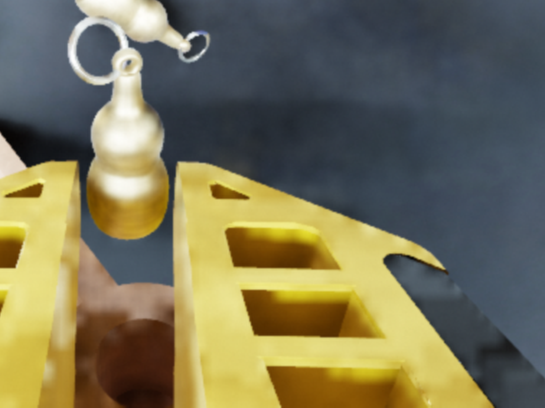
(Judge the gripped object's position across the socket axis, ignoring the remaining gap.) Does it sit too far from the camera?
Yes.

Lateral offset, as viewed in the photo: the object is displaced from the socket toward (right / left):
Left

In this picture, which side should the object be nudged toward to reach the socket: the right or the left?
It should be nudged toward the right.

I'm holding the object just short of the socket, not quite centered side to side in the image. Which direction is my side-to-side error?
Leftward.
